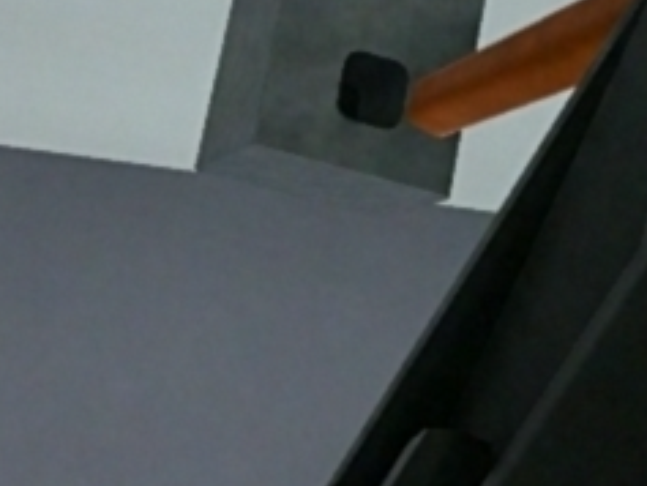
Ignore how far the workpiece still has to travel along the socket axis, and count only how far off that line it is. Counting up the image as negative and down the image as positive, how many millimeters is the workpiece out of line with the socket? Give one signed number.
+3 mm
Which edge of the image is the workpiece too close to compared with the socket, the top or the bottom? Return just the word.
bottom
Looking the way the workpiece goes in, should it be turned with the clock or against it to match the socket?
Against it
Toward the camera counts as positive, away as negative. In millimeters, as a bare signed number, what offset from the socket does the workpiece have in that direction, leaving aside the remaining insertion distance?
2
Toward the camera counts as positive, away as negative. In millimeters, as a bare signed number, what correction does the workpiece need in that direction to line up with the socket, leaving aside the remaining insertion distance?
-2
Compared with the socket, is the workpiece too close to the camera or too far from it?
Too close
